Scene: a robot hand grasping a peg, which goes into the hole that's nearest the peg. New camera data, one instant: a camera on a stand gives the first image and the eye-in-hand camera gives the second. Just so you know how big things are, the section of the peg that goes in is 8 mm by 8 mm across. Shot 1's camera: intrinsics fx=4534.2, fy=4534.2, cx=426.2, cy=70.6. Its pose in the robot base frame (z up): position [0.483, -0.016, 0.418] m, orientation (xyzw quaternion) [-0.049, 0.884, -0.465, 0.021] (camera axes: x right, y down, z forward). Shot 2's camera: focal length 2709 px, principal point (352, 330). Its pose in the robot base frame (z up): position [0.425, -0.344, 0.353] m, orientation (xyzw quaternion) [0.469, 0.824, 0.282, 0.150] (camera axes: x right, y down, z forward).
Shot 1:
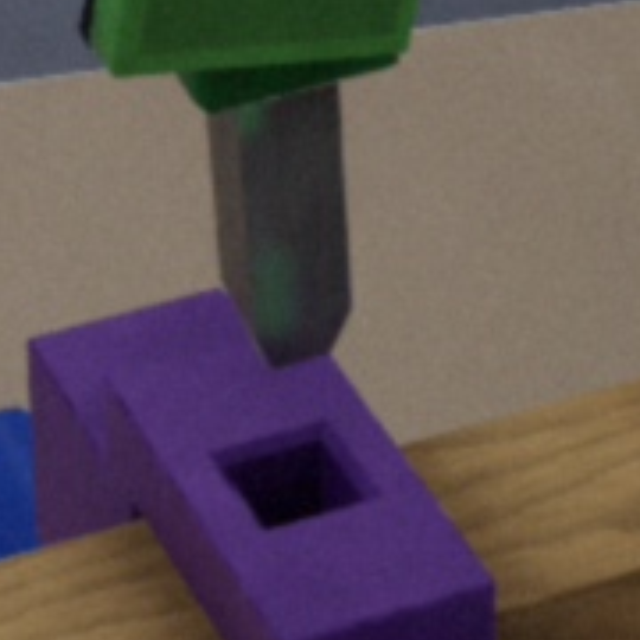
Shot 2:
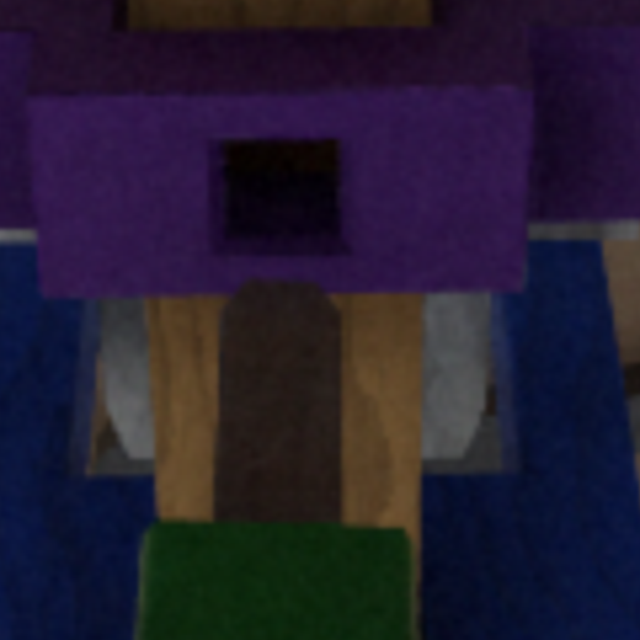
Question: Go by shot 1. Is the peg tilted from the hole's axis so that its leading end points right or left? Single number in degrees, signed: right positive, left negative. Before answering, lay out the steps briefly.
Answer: Leading end at (289, 344)
20 mm back along its center line: (274, 133)
If it were straight, that would be at (287, 131)
The difference has a component of 13.0 px left
At about 13.5 px/mm, that's 13.0 / 13.5 = 1.0 mm
Its tail end leans asin(1.0 / 20) = 3° that way, so its leading end points right
So: 3
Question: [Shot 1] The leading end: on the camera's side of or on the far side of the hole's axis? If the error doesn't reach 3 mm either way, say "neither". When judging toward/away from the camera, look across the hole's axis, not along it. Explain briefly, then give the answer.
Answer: Shot 1: leading end at (289, 344), hole at (294, 475)
Shot 2: leading end at (280, 306), hole at (281, 196)
Let g be the gap along the axis, d the offset away from shot 1's camera, and s the offset to the right in shot 1
s ≈ -0.2 mm
In shot 1 it looks 10.0 mm out along the axis: 0.77 g + 0.64 d = 10.0
In shot 2 it looks 0.0 mm across the axis (right is positive): -0.93 d + 0.38 s = 0.0
Solving: g = 13.1 mm, d = -0.1 mm
So: neither
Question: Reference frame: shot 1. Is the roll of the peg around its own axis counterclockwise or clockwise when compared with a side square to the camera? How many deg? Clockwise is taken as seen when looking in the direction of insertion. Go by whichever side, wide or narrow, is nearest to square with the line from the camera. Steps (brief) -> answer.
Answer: Across its leading end, its midline runs from (253, 354) to (325, 334)
Square to the camera, that would run from (251, 347) to (328, 341)
So it's rolled about 18° counterclockwise
So: Counterclockwise, 18°
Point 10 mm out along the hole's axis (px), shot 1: (293, 374)
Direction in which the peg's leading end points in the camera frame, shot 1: [0.04, 0.82, 0.58]
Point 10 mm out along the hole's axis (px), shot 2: (280, 277)
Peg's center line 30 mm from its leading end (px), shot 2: (274, 624)
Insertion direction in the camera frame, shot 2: [-0.02, -0.60, 0.80]
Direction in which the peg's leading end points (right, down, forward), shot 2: [-0.01, -0.64, 0.77]
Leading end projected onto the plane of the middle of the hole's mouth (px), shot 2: (281, 199)
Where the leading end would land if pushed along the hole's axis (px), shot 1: (291, 475)
